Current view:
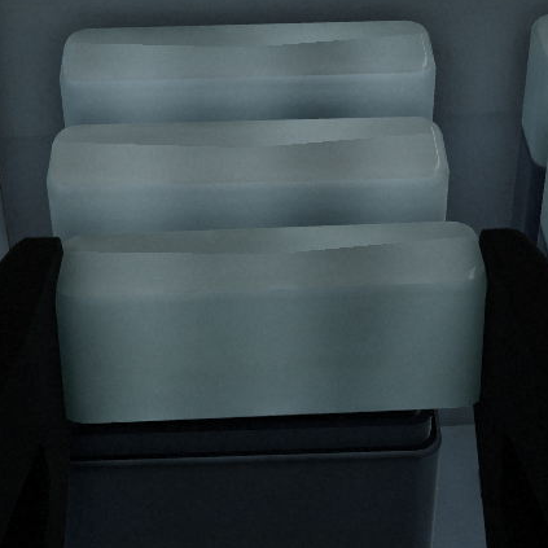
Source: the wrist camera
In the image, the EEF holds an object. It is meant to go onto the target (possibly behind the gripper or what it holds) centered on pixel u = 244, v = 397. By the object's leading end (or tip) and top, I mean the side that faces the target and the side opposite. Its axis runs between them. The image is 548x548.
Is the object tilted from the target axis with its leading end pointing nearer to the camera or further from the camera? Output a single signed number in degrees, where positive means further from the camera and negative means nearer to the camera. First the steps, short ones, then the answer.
Leading end at (272,382)
10 mm back along its center line: (270,276)
If it were straight, that would be at (272,289)
The difference has a component of 14.5 px further from the camera
At about 9.81 px/mm, that's 14.5 / 9.81 = 1.5 mm
Its top leans asin(1.5 / 10) = 9° that way, so its leading end points nearer to the camera
Final answer: -9

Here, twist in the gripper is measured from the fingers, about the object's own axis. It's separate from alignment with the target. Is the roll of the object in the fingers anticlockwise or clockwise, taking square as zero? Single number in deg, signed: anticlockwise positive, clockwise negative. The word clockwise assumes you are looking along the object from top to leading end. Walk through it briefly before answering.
Across its leading end, its midline runs from (65,390) to (477,373)
Square in the fingers, that would run from (65,388) to (478,375)
So it's rolled about 1° anticlockwise
Final answer: 1

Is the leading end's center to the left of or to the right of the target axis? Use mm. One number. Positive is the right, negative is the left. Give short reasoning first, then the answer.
Leading end at (272,382), target at (244,397)
Gap along the axis ≈ 5.6 mm
Pushed straight on, it lands at (272,429)
Its miss has a component of 27.7 px to the right
Scale that way ≈ 12.43 px/mm
Offset = 27.7 / 12.43 = 2.2 mm
Final answer: 2.2

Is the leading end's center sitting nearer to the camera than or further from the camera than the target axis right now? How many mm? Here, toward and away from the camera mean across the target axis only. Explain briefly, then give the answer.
Leading end at (272,382), target at (244,397)
Gap along the axis ≈ 5.6 mm
Pushed straight on, it lands at (272,429)
Its miss has a component of 32.7 px nearer to the camera
Scale that way ≈ 9.97 px/mm
Offset = 32.7 / 9.97 = 3.3 mm
Final answer: 3.3 mm nearer

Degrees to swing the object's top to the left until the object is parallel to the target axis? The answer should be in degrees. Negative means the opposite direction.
-1

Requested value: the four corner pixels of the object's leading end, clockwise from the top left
(70,355), (469,339), (486,409), (59,428)

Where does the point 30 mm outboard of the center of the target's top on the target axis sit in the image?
(239,108)

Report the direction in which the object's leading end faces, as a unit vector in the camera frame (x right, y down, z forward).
[0.01, 0.91, 0.42]

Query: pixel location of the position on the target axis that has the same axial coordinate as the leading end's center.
(243,350)
